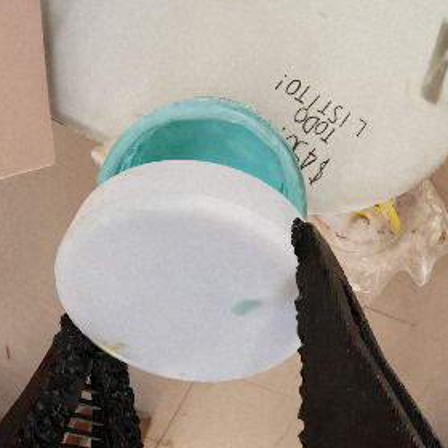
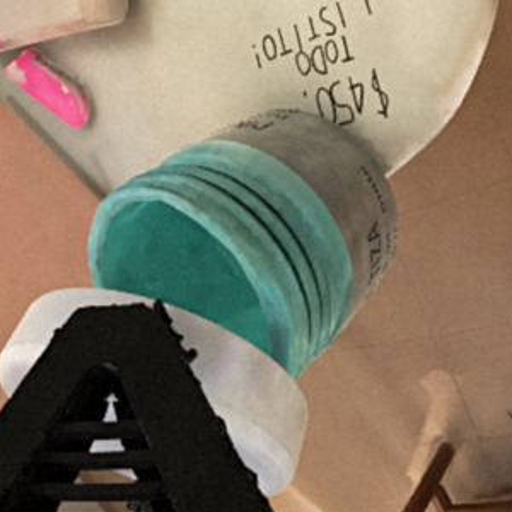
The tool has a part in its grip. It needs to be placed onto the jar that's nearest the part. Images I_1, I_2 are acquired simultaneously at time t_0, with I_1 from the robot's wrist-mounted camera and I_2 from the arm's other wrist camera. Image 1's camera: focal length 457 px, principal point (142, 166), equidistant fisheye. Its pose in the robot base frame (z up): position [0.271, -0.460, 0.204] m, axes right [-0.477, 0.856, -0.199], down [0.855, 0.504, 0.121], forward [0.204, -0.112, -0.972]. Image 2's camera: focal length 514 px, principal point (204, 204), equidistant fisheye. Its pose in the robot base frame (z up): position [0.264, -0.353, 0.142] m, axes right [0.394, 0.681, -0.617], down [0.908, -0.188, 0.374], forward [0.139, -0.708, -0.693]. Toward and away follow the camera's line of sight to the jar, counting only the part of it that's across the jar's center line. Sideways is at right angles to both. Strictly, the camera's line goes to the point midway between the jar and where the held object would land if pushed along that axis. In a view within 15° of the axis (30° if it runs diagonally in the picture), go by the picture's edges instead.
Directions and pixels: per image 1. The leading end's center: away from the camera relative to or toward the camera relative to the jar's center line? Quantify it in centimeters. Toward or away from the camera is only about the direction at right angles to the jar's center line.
away, 1.14 cm

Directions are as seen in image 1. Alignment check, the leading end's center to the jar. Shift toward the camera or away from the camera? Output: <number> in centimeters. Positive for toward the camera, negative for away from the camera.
1.14

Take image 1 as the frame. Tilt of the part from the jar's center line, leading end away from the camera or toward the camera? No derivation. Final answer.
toward
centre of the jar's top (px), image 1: (199, 212)
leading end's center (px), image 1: (191, 267)
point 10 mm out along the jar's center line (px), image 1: (196, 220)
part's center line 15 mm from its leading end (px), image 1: (182, 307)
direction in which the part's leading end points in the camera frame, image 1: [0.23, -0.52, 0.82]
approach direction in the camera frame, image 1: [0.20, -0.12, 0.97]
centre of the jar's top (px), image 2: (173, 310)
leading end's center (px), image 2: (160, 383)
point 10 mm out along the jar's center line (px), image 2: (146, 331)
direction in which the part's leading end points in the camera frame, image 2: [0.30, -0.66, 0.69]
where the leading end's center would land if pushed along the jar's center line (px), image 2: (204, 345)
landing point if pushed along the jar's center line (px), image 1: (196, 249)

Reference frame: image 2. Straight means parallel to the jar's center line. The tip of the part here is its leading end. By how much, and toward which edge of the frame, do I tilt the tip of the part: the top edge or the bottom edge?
25° toward the bottom edge

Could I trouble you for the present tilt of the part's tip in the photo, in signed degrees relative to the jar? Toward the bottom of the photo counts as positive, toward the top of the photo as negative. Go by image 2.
-25°
